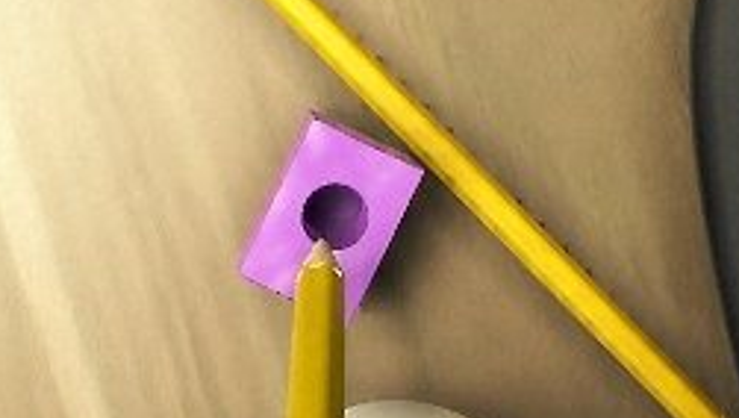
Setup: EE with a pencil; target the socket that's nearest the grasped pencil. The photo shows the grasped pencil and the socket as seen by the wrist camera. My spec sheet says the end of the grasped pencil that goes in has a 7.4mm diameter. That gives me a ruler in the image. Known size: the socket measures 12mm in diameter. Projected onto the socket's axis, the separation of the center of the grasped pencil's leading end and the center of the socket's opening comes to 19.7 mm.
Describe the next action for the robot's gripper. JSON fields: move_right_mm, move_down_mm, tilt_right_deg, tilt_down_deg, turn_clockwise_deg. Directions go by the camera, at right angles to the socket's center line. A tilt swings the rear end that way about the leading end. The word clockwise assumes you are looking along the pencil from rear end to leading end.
{"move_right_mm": 2.8, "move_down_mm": -0.1, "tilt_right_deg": 3, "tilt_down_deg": -18, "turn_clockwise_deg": 0}
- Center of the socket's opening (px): [335, 216]
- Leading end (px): [322, 233]
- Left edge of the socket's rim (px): [301, 216]
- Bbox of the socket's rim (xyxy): [301, 183, 368, 250]
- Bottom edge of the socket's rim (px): [335, 250]
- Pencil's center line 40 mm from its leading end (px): [317, 366]
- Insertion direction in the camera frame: [0.01, -0.08, 1.00]
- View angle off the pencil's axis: 27 degrees
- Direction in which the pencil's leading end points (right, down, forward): [0.06, -0.39, 0.92]
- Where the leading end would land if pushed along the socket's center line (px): [319, 217]
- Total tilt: 19 degrees
